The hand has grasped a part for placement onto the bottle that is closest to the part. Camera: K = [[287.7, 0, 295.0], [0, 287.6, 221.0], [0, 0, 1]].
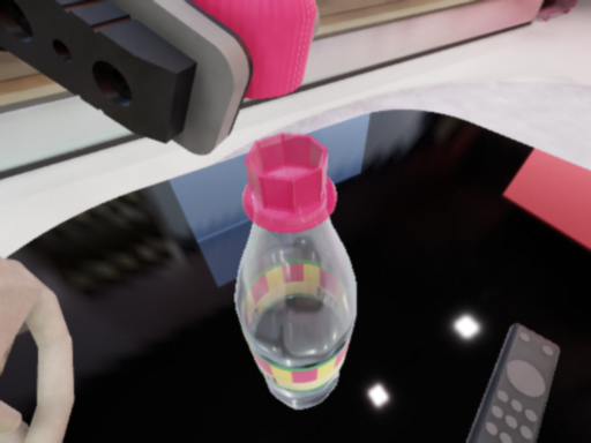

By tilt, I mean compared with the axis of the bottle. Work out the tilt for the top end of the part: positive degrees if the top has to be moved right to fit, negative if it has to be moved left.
-11.6°
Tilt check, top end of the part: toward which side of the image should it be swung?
Left
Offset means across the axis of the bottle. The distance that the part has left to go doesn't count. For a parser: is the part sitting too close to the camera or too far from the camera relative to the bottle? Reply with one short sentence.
It is too close to the camera.
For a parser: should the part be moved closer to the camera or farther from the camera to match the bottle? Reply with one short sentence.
It should be moved farther from the camera.
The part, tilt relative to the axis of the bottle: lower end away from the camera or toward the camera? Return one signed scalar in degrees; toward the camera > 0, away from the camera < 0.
-2.4
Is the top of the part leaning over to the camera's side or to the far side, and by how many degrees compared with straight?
To the camera's side, 2.4 degrees.
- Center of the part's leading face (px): (236, 64)
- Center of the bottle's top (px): (286, 154)
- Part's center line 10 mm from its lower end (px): (237, 10)
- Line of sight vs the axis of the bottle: 55.3°
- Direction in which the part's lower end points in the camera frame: [-0.17, 0.65, 0.74]
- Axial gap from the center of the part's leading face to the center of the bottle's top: 26.5 mm
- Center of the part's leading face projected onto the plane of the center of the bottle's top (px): (253, 163)
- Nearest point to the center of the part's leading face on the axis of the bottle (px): (279, 56)
